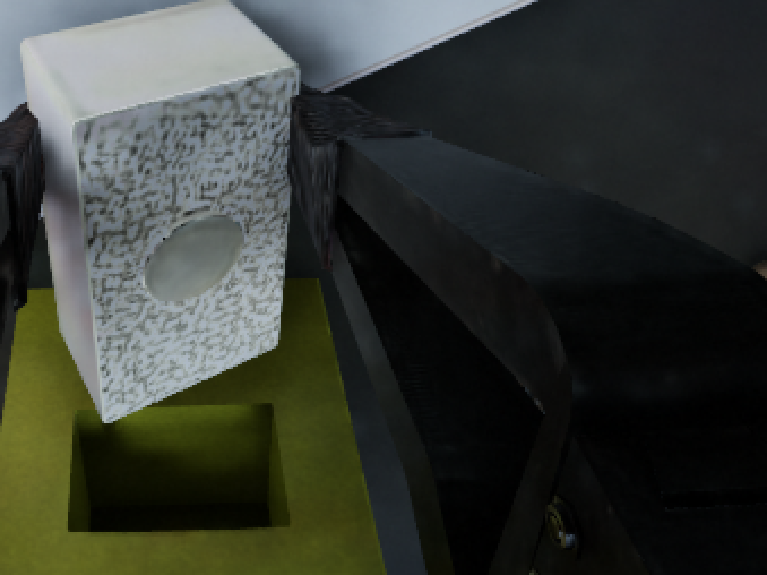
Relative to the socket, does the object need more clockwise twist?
Yes.
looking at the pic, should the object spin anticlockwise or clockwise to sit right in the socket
clockwise
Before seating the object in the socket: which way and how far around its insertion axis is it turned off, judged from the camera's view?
counterclockwise 25°
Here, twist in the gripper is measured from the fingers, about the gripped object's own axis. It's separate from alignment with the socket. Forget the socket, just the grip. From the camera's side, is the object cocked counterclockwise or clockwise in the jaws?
counterclockwise
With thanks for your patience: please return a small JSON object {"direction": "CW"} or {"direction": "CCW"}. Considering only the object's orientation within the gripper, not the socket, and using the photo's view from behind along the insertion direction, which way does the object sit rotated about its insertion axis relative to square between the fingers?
{"direction": "CCW"}
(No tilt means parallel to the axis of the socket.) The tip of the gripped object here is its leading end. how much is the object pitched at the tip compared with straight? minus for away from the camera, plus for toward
-2°
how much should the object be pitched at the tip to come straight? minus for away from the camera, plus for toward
+2°
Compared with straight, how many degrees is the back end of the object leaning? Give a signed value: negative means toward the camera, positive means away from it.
-2°
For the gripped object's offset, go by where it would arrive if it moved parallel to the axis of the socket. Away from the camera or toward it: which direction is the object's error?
Away from the camera.
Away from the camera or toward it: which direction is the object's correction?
Toward the camera.
